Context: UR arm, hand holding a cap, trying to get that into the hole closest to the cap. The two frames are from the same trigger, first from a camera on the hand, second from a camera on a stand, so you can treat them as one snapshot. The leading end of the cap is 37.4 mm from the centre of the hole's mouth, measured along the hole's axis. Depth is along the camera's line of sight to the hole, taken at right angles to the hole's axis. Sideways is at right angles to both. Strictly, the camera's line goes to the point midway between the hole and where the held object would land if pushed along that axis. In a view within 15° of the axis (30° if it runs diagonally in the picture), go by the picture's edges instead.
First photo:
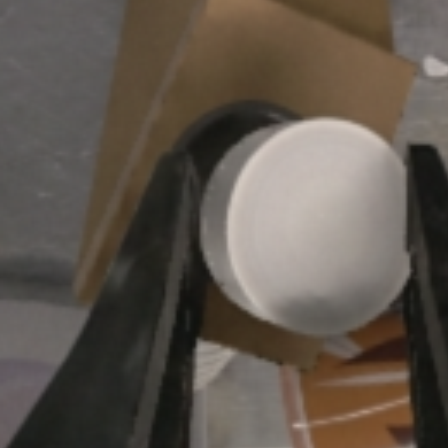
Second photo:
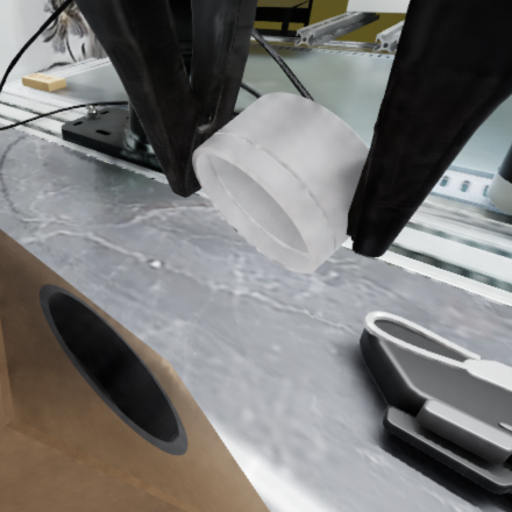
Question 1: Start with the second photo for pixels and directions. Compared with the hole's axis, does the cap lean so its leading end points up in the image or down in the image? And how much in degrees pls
Up, 3°

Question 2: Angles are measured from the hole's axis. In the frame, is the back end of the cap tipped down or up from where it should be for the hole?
down

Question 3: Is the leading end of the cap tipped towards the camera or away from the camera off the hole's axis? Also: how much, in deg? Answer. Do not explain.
Towards, 5°

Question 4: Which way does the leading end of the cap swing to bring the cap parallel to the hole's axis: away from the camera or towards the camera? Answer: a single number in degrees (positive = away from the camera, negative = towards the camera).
5
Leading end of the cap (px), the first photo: (292, 218)
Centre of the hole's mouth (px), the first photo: (249, 192)
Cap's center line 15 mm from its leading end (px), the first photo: (324, 222)
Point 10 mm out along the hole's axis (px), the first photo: (262, 198)
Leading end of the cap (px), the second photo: (247, 212)
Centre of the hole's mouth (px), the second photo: (113, 359)
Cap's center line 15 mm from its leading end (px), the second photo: (303, 162)
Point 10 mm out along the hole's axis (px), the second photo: (151, 321)
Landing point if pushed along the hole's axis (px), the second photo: (108, 350)
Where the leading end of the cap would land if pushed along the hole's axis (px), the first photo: (239, 191)

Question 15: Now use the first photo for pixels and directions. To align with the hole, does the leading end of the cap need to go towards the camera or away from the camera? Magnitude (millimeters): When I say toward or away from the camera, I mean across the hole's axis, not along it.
Away, 2 mm

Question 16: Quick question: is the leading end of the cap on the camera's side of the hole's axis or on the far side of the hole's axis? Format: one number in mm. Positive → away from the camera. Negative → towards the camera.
-2
